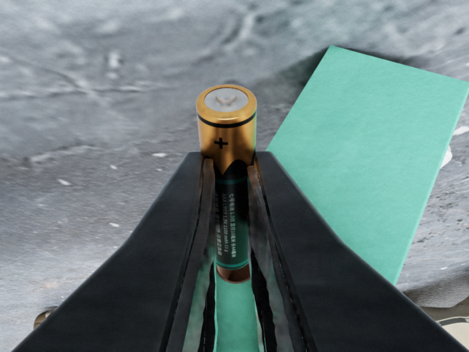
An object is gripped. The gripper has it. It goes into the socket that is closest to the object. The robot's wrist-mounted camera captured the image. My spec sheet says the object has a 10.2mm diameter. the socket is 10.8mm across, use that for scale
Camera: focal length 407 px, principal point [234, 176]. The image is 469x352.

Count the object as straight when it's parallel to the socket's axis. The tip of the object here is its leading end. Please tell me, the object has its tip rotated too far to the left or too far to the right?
Too far to the left.
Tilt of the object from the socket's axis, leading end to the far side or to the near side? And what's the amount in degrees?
12° to the near side
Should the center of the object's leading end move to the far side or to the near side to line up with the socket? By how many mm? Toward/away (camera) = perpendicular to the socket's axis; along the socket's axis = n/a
1.9 mm to the far side
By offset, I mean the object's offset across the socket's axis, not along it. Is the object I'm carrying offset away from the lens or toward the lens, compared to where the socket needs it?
It's offset toward the lens.
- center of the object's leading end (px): [231, 253]
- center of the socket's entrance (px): [236, 261]
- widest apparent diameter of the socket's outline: 41 px
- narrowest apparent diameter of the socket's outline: 38 px
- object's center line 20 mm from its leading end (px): [229, 196]
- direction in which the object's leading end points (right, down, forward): [0.02, 0.72, 0.69]
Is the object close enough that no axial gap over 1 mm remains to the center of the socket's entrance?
no
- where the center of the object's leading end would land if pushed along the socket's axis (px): [237, 268]
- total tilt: 16°
